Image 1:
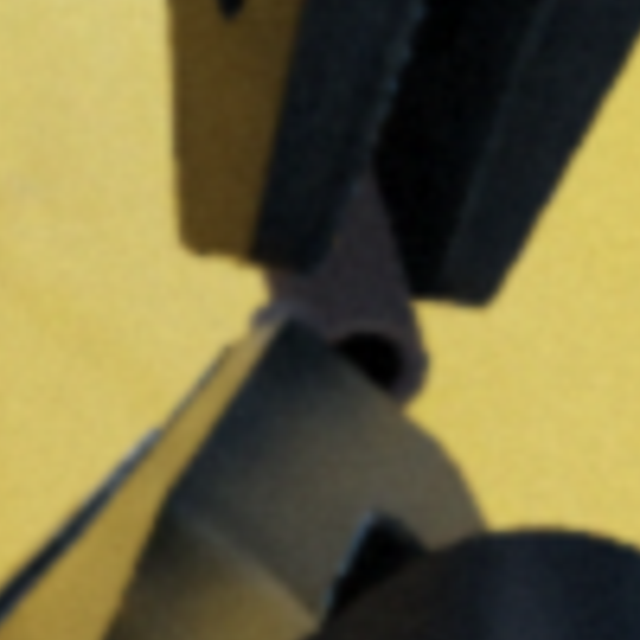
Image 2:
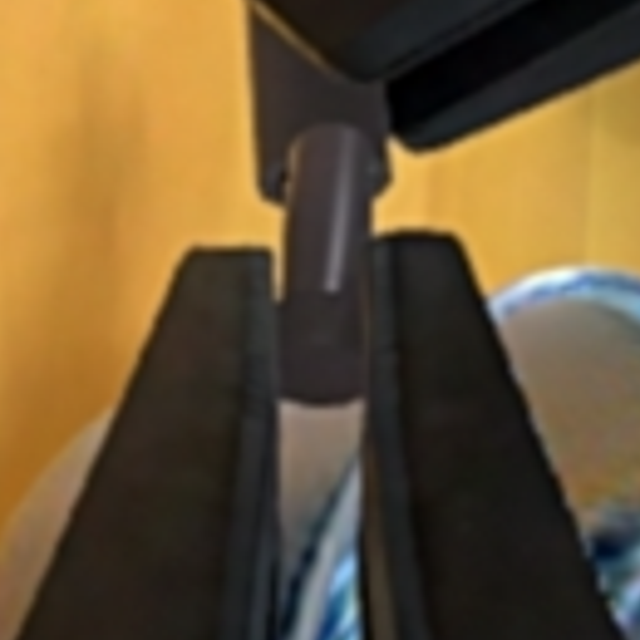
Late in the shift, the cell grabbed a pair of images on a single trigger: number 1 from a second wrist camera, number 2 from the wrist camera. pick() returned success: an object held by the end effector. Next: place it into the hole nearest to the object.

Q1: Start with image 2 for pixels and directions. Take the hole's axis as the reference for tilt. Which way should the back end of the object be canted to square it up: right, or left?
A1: It should be canted right.
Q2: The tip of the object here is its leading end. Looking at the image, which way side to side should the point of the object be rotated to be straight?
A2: Left
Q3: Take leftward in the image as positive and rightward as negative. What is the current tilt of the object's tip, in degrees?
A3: -6°
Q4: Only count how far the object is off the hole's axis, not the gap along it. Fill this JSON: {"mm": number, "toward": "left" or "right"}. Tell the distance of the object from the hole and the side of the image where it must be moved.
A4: {"mm": 0.6, "toward": "left"}
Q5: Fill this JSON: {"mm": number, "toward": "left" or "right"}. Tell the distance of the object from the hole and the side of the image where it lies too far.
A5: {"mm": 0.6, "toward": "right"}
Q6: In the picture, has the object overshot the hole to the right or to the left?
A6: It has overshot to the right.
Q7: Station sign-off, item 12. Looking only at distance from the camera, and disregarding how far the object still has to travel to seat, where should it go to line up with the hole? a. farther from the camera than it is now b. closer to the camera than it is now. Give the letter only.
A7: a
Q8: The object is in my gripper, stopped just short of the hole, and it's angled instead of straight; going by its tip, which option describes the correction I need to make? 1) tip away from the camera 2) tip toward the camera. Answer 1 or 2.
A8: 2
